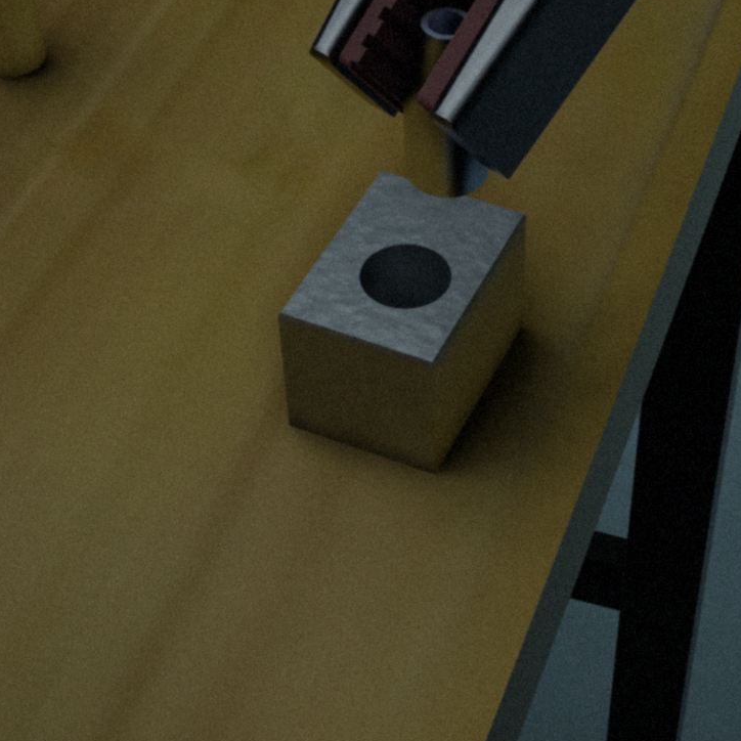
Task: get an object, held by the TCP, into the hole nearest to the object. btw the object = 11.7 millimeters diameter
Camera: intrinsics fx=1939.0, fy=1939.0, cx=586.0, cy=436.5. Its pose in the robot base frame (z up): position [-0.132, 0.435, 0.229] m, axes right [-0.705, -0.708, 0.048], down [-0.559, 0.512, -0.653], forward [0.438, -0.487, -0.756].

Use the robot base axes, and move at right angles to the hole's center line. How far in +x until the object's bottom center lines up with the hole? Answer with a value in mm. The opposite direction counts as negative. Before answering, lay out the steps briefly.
Move right ≈ -6.3 mm, along [-0.66, -0.75, 0.00]
Move away from the camera ≈ 3.3 mm, along [0.75, -0.66, 0.00]
x: -6.3 × -0.66 + 3.3 × 0.75 = 6.6 mm
Answer: +6.6

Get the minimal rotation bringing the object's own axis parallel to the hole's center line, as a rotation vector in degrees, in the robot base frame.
[-1, 0, 0]

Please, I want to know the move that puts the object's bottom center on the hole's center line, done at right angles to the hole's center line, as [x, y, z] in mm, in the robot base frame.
[6.6, 2.6, 0.0]

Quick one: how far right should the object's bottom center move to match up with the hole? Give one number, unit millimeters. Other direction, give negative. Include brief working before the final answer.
Bottom at (447, 171), hole at (405, 275)
Gap along the axis ≈ 23.5 mm
Pushed straight in, it lands at (448, 290)
Its miss has a component of 42.5 px right
Scale that way ≈ 6.76 px/mm
Offset = 42.5 / 6.76 = 6.3 mm
Answer: -6.3

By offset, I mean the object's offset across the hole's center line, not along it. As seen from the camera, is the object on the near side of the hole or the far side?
near

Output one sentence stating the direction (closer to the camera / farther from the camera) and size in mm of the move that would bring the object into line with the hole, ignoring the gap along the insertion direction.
Move it 3.3 mm farther from the camera.

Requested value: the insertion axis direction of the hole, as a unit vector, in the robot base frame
[0.00, 0.00, -1.00]
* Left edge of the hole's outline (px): (359, 276)
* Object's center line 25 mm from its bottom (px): (446, 23)
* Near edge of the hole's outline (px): (406, 308)
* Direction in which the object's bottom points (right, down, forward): [-0.05, 0.66, 0.75]
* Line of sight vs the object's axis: 49°
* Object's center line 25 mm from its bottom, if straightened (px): (446, 24)
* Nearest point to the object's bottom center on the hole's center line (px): (401, 155)
